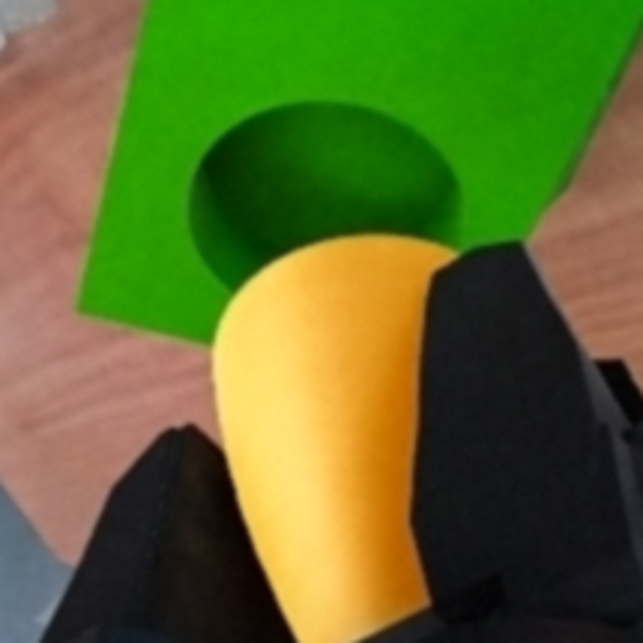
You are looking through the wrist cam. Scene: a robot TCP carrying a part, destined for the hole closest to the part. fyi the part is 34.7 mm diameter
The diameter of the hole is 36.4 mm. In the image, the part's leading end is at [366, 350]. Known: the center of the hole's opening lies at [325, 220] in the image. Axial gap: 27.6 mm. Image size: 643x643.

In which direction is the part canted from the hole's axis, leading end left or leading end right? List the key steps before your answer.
Leading end at [366, 350]
30 mm back along its center line: [391, 563]
If it were straight, that would be at [360, 561]
The difference has a component of 31.2 px right
At about 10.4 px/mm, that's 31.2 / 10.4 = 3.0 mm
Its back end leans asin(3.0 / 30) = 6° that way, so its leading end points left
Answer: Left
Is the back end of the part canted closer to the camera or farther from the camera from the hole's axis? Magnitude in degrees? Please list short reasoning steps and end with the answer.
If it were straight, the part would be seen about 43° from end-on
It's seen about 44° from end-on
Its back end leans 44 - 43 = 1° farther from the camera, so its leading end points closer to the camera
Answer: Farther, 1 degree
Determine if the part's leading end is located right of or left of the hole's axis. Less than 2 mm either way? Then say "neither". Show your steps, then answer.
Leading end at [366, 350], hole at [325, 220]
Gap along the axis ≈ 27.6 mm
Pushed straight in, it lands at [371, 205]
Its miss has a component of 44.4 px right
Scale that way ≈ 7.67 px/mm
Offset = 44.4 / 7.67 = 5.8 mm
Answer: Right
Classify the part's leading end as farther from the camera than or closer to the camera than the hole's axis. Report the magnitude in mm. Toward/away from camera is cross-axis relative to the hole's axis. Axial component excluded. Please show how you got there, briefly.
Leading end at [366, 350], hole at [325, 220]
Gap along the axis ≈ 27.6 mm
Pushed straight in, it lands at [371, 205]
Its miss has a component of 16.8 px closer to the camera
Scale that way ≈ 6.17 px/mm
Offset = 16.8 / 6.17 = 2.7 mm
Answer: Closer, 2.7 mm
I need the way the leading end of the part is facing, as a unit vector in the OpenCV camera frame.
[-0.06, -0.67, 0.74]
